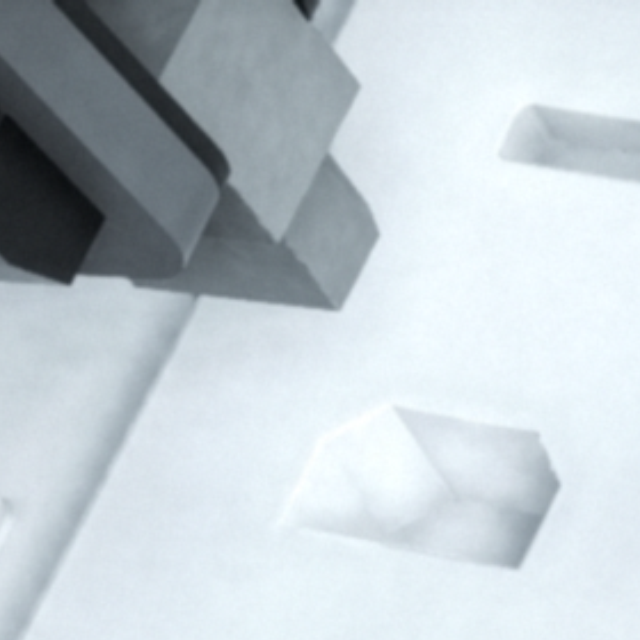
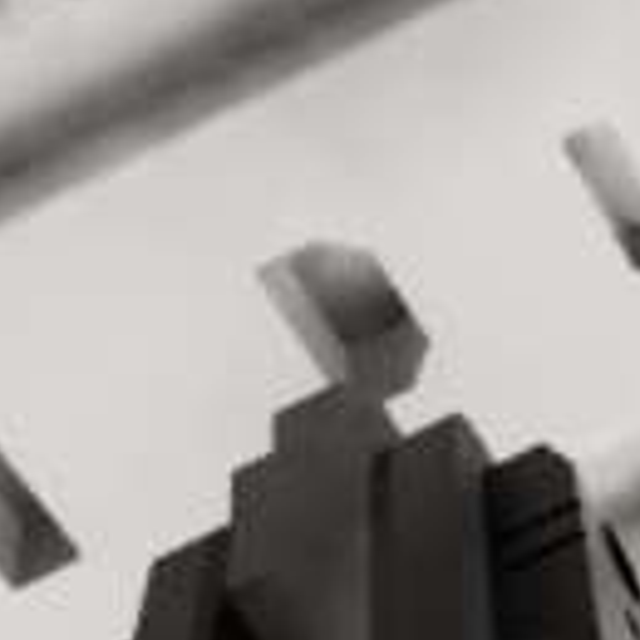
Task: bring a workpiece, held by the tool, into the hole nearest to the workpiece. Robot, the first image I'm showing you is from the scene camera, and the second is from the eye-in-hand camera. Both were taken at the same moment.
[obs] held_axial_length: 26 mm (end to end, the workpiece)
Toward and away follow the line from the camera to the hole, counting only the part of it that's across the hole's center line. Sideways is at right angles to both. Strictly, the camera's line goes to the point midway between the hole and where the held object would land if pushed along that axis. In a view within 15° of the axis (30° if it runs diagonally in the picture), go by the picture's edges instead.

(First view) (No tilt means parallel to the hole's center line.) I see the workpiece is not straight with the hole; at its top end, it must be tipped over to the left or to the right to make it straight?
It must be tipped to the right.
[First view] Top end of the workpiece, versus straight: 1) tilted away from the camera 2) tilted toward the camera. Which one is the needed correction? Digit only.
2
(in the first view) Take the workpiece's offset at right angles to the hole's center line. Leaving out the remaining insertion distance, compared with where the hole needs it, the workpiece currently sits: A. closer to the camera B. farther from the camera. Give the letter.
B
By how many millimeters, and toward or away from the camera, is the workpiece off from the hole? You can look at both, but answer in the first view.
1.7 mm away from the camera.
